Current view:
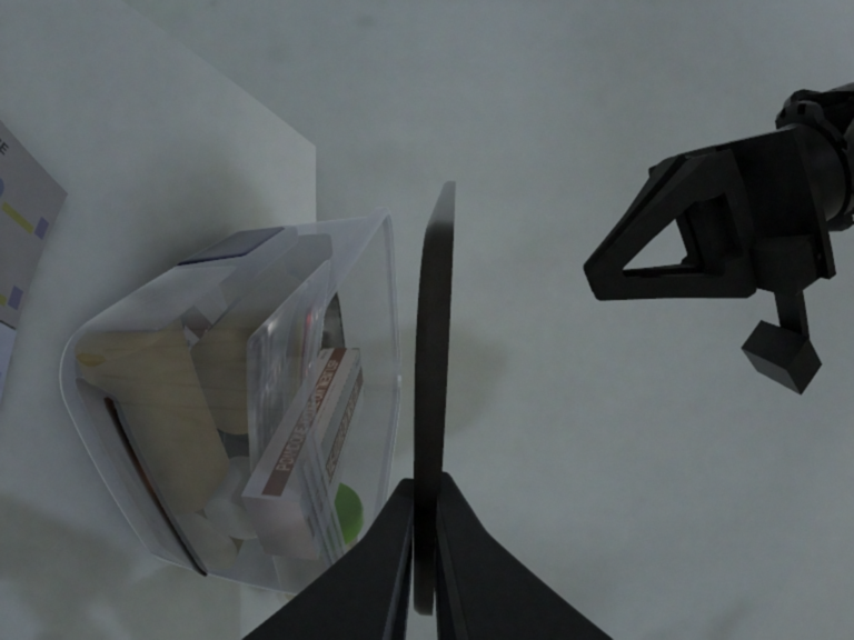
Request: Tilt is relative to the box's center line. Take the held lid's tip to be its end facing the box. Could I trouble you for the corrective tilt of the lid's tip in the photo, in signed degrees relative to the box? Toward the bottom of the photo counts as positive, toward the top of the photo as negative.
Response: +3.5°

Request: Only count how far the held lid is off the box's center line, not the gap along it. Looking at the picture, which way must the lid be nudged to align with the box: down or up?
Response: Down

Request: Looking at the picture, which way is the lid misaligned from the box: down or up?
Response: Up
